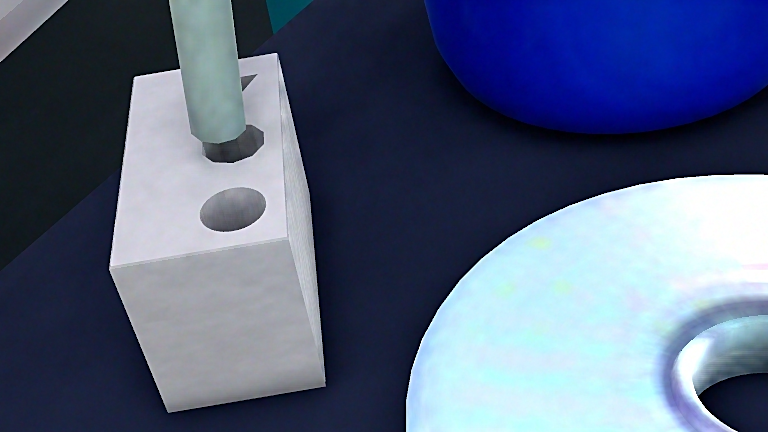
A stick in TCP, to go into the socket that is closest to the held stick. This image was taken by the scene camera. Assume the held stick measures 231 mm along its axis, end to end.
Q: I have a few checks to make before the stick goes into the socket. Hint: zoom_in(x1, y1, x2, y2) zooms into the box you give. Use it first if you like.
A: zoom_in(120, 0, 360, 240)
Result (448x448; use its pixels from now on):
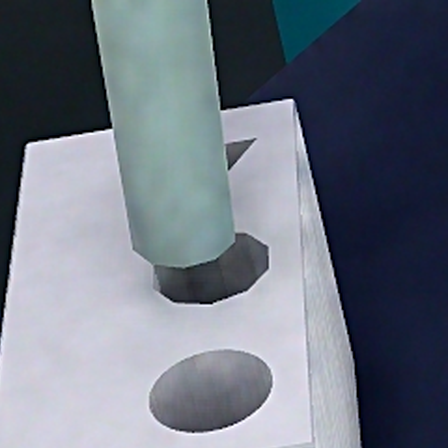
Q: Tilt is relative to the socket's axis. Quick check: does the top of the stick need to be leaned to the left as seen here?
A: Yes.
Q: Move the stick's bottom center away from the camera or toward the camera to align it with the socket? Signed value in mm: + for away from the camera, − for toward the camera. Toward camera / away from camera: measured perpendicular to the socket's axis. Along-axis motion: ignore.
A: 1.7
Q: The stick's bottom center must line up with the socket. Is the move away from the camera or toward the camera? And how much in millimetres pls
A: 1.7 mm away
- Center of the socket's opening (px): [210, 267]
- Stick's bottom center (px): [184, 236]
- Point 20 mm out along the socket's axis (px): [174, 134]
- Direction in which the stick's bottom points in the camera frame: [0.02, 0.76, 0.65]
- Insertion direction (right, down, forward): [0.13, 0.75, 0.65]
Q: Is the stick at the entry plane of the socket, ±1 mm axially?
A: No
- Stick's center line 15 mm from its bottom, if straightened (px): [155, 134]
